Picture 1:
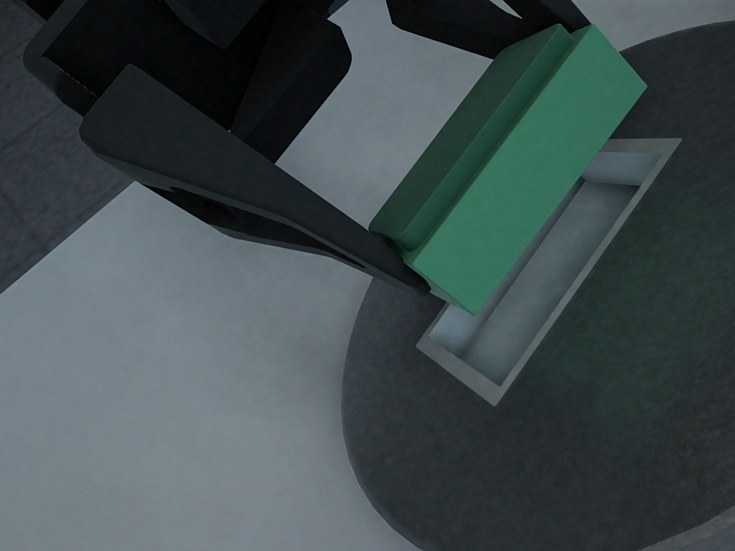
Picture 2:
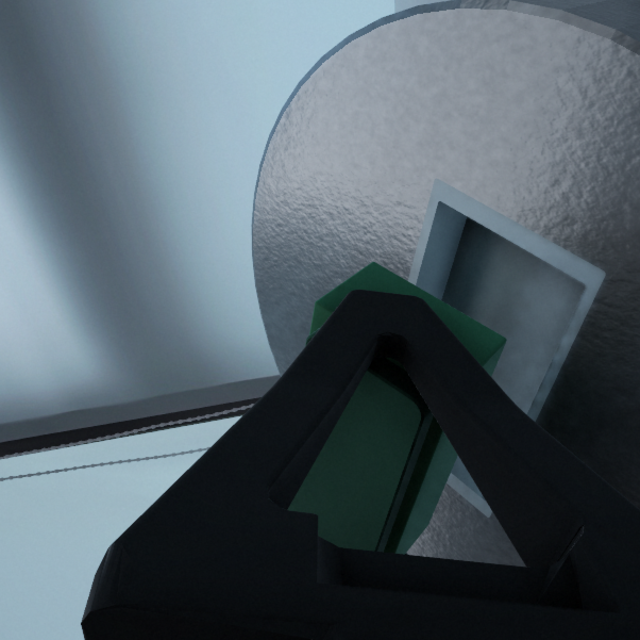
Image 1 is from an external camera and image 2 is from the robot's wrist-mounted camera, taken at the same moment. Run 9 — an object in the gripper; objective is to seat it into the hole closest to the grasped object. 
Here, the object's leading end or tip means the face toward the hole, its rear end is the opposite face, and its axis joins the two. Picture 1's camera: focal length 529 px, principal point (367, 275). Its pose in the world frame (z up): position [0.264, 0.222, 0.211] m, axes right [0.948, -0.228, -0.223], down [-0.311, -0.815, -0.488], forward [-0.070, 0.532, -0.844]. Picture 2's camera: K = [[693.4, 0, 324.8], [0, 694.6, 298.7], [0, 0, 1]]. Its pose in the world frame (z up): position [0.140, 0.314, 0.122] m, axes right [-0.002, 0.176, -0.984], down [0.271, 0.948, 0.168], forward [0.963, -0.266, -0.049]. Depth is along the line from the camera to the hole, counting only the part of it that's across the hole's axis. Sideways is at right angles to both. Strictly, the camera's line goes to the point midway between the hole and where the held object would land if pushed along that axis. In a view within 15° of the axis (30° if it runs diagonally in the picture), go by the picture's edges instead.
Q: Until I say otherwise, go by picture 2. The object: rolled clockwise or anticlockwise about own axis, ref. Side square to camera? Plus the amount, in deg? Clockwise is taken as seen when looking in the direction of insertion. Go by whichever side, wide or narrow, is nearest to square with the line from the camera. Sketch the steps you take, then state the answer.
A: Across its leading end, its midline runs from (347, 367) to (462, 444)
Square to the camera, that would run from (354, 354) to (453, 456)
So it's rolled about 19° anticlockwise
Answer: Anticlockwise, 19°
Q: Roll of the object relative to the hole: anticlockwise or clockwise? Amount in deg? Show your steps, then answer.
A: Across its leading end, its midline runs from (347, 367) to (462, 444)
Matched to the hole, that would run from (347, 369) to (463, 443)
So it's rolled about 1° clockwise
Answer: Clockwise, 1°
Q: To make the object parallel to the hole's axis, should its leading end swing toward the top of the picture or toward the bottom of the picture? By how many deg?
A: Down, 7°
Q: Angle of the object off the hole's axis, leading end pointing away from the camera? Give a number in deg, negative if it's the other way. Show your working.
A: If it were straight, the object would be seen about 52° from end-on
It's seen about 50° from end-on
Its rear end leans 52 - 50 = 2° nearer to the camera, so its leading end points further from the camera
Answer: 2
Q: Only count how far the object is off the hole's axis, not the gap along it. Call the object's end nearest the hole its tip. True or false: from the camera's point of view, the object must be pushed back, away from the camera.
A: False
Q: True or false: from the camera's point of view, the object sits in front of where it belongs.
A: False
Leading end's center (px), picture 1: (523, 198)
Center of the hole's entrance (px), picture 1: (533, 254)
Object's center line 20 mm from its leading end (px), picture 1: (467, 145)
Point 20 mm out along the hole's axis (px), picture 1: (485, 209)
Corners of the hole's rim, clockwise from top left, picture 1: (559, 151), (663, 153), (499, 387), (427, 336)
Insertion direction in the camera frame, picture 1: [0.72, 0.54, 0.43]
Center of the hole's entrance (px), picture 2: (464, 362)
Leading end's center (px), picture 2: (402, 404)
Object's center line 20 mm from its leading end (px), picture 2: (350, 456)
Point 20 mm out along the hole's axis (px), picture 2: (409, 401)
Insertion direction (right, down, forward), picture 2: [0.71, -0.36, 0.61]
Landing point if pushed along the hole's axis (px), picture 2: (444, 375)
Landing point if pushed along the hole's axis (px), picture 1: (558, 234)
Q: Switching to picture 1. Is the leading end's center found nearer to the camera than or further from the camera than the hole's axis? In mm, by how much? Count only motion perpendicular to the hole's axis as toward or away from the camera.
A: Nearer, 1.0 mm
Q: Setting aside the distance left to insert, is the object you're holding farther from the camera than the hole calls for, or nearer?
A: Nearer
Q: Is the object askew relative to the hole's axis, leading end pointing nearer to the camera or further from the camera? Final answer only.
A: Nearer
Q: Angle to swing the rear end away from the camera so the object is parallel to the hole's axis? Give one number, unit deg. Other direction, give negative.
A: -7
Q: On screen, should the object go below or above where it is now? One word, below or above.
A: below
